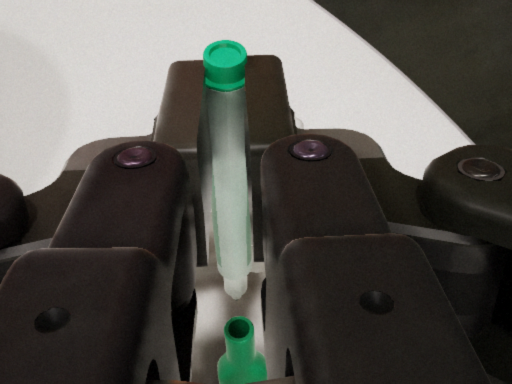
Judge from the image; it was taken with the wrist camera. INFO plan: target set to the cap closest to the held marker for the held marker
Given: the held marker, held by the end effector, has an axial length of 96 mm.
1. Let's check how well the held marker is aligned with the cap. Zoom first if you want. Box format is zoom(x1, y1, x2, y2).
zoom(190, 240, 320, 370)
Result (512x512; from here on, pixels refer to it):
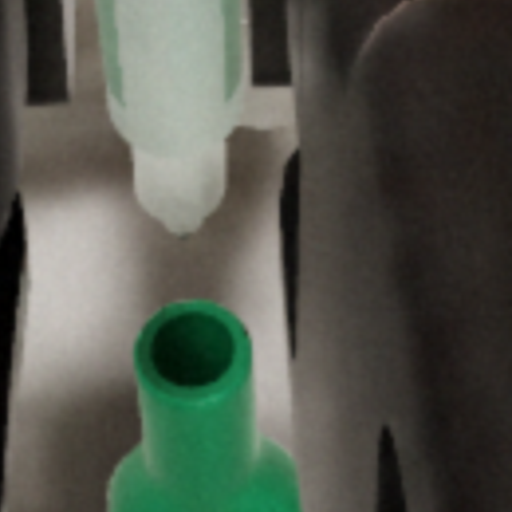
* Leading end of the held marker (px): (183, 234)
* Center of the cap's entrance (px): (192, 349)
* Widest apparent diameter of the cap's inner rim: 85 px
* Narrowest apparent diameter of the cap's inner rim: 75 px
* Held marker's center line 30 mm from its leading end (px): (172, 36)
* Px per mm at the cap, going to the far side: 10.5
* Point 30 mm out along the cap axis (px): (173, 147)
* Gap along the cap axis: 15.3 mm
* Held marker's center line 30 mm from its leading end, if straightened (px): (161, 2)
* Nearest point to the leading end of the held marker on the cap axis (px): (183, 252)
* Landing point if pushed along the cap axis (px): (192, 331)

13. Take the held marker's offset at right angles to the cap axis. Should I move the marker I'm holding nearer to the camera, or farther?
I should move it nearer.

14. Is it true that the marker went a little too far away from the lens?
Yes

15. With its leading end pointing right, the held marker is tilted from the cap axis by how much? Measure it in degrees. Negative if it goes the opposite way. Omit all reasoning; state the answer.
-1

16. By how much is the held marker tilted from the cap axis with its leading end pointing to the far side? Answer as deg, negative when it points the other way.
6
